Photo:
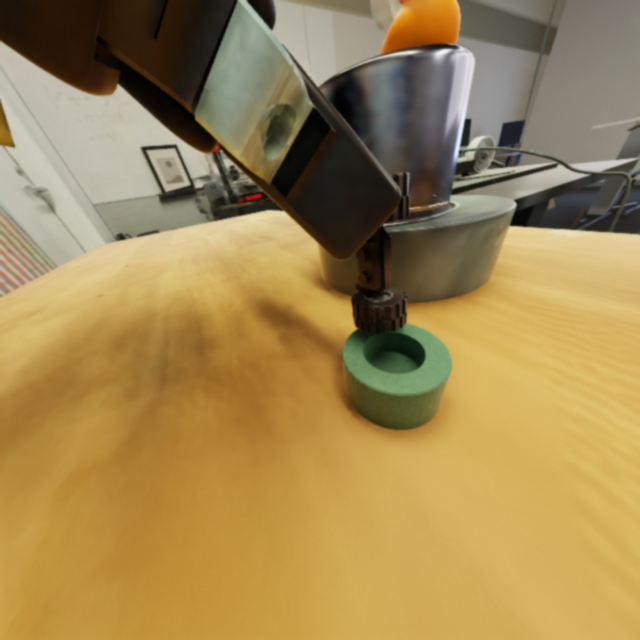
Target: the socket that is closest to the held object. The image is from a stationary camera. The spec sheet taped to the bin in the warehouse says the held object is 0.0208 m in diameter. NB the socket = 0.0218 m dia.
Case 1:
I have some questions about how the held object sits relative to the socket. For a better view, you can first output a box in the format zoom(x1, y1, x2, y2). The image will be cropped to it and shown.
zoom(270, 230, 480, 440)
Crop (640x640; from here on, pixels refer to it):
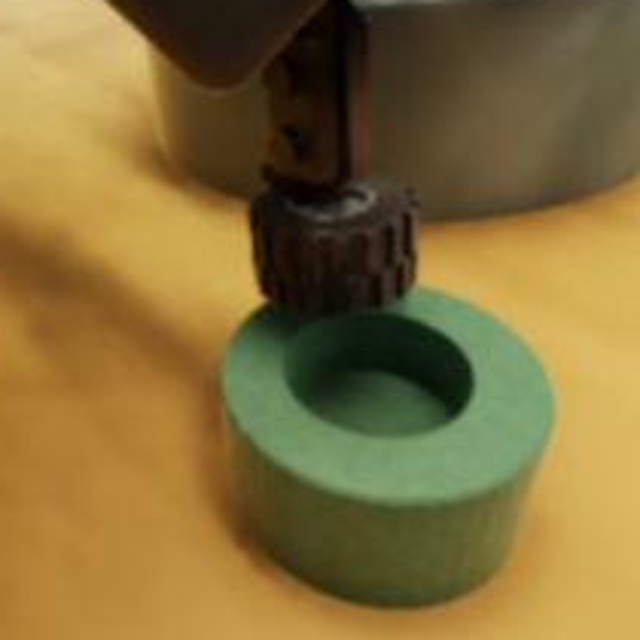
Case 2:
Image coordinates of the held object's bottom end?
(333, 277)
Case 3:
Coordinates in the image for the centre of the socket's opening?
(374, 366)
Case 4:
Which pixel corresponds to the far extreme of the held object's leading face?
(337, 241)
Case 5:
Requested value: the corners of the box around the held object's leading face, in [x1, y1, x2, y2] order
[256, 241, 416, 321]
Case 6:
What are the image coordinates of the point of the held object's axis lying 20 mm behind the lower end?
(326, 133)
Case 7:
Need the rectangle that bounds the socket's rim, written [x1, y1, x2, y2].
[282, 311, 474, 437]
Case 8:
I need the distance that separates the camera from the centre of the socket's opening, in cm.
8.1 cm
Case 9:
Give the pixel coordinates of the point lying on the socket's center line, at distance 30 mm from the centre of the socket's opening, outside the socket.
(393, 132)
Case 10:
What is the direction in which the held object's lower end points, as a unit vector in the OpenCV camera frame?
[0.18, 0.86, 0.48]
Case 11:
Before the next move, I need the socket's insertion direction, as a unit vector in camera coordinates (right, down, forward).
[0.14, 0.82, 0.56]
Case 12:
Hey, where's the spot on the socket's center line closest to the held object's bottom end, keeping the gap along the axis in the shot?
(376, 339)
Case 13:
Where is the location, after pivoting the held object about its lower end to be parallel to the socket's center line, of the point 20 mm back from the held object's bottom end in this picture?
(337, 137)
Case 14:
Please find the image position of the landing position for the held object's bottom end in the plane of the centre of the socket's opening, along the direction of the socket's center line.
(332, 303)
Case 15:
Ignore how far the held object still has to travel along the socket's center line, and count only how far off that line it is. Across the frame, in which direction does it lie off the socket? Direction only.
left
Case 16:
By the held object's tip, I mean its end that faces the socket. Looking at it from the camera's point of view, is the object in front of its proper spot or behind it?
behind
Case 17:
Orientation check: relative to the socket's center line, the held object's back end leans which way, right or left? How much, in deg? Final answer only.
4 deg left
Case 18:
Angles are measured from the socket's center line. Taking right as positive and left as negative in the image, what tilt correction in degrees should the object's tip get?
-4°
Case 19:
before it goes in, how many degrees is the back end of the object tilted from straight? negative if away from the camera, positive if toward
-4°
